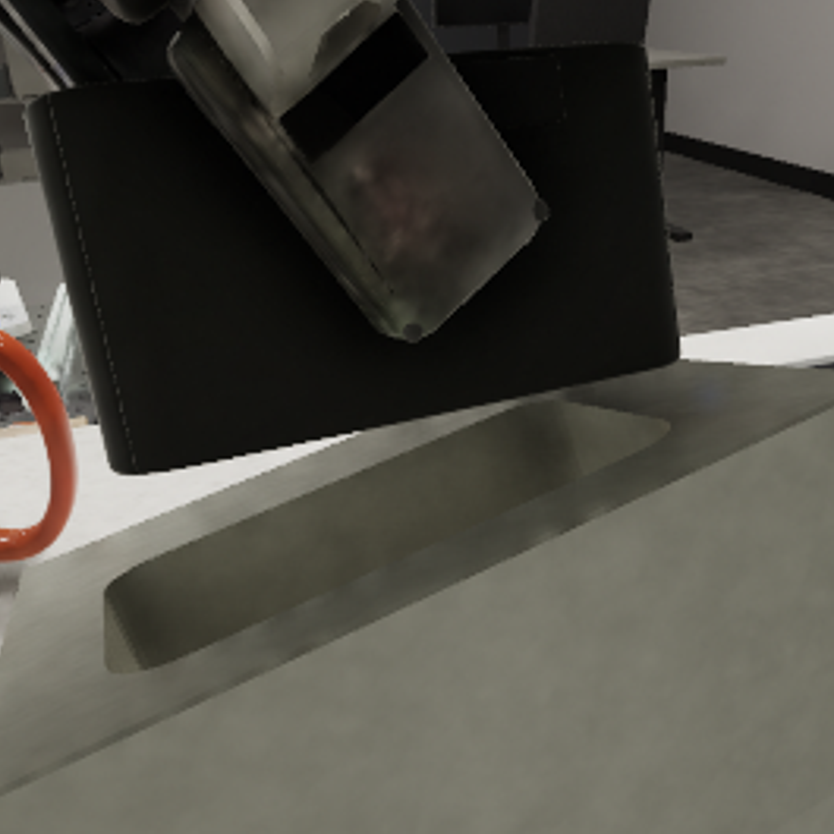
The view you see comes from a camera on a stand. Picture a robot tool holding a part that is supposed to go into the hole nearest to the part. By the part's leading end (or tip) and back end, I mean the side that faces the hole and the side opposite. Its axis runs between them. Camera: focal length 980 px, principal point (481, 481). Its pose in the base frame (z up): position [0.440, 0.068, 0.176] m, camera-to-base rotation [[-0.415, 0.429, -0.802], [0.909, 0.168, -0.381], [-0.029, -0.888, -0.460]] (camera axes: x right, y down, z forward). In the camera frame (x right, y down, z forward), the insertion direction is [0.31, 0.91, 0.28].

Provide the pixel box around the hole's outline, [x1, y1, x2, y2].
[102, 396, 696, 692]
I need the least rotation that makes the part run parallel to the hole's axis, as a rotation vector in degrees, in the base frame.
[6, 8, 3]
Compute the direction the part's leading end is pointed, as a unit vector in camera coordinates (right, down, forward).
[0.16, 0.97, 0.21]
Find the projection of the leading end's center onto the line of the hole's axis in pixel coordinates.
(342, 425)
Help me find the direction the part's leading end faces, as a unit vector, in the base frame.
[0.18, 0.22, -0.96]
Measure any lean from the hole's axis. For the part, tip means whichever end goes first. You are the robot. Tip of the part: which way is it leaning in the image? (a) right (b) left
b
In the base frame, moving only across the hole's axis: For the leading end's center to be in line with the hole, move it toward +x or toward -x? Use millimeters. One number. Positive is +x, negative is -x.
7.7
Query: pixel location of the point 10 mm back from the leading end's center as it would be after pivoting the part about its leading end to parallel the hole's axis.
(362, 335)
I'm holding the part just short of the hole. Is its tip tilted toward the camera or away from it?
Toward the camera.
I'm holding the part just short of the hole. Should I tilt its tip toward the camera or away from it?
Away from the camera.
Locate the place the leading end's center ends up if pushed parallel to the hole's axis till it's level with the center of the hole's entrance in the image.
(415, 484)
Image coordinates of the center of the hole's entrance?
(373, 508)
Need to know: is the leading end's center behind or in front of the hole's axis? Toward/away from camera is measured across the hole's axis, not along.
behind
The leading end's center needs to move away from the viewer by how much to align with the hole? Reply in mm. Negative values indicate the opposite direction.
-4.5
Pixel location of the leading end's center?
(386, 403)
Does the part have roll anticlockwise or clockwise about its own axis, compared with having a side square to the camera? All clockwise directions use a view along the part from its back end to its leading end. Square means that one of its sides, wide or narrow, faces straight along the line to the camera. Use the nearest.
anticlockwise
